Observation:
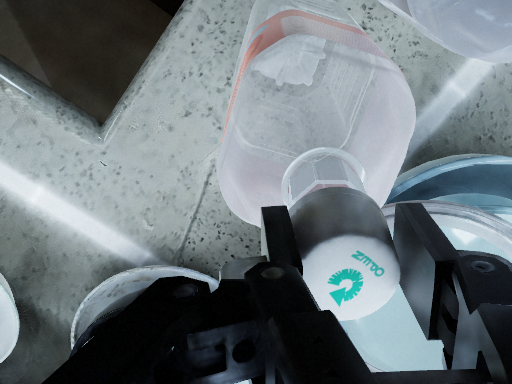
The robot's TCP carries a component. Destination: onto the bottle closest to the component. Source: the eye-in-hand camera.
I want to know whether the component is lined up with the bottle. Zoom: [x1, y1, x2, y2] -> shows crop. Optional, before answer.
[220, 90, 400, 270]
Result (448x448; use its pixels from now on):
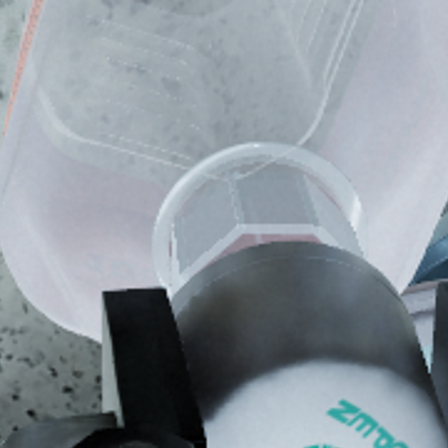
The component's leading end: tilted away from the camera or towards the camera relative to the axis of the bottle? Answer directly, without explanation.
Towards
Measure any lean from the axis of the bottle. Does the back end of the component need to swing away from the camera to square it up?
No
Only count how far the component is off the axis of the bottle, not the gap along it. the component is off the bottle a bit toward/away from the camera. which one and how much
toward, 4.4 mm
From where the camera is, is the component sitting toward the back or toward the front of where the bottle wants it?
front
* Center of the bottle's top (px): (272, 312)
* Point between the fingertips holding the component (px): (295, 361)
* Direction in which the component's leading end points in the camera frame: [-0.04, -0.48, 0.87]
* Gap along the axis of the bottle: 20.4 mm
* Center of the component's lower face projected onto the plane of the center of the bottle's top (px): (263, 284)
